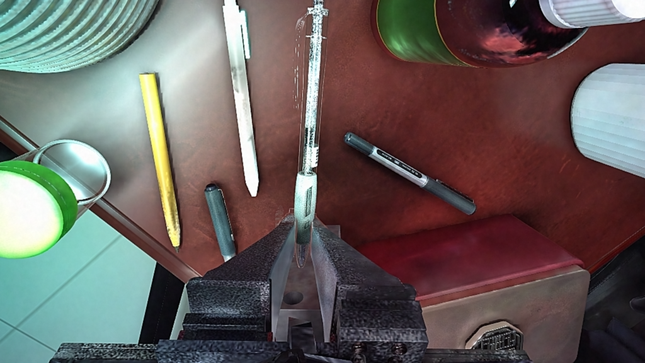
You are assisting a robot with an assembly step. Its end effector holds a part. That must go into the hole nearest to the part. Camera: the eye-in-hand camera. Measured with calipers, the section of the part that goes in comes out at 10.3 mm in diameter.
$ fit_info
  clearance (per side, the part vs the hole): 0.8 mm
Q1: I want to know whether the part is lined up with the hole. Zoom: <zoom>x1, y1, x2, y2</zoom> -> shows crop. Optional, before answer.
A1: <zoom>230, 200, 360, 330</zoom>
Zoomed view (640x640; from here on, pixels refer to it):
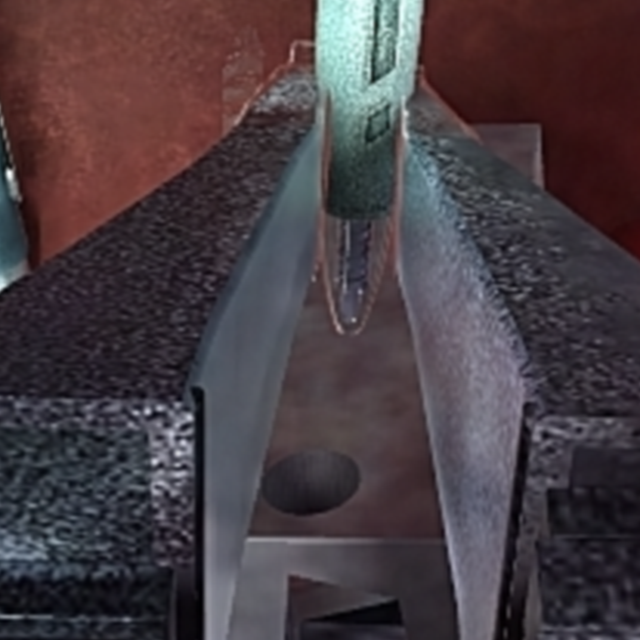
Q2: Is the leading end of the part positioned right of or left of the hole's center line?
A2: Right
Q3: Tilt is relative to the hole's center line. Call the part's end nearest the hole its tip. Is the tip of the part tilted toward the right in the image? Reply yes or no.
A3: no
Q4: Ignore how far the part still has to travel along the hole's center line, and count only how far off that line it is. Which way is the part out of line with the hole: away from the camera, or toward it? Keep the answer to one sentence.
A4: It is out of line toward the camera.
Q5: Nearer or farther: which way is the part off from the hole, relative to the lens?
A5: Nearer
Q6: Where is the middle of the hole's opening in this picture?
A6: [311, 481]
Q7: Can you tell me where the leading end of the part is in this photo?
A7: [348, 329]
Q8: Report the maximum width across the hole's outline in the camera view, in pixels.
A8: 101 px
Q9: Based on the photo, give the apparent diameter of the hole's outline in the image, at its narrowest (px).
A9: 64 px
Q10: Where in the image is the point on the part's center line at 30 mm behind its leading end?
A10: [364, 94]
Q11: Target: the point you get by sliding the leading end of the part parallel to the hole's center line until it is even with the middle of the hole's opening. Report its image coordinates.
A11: [365, 485]
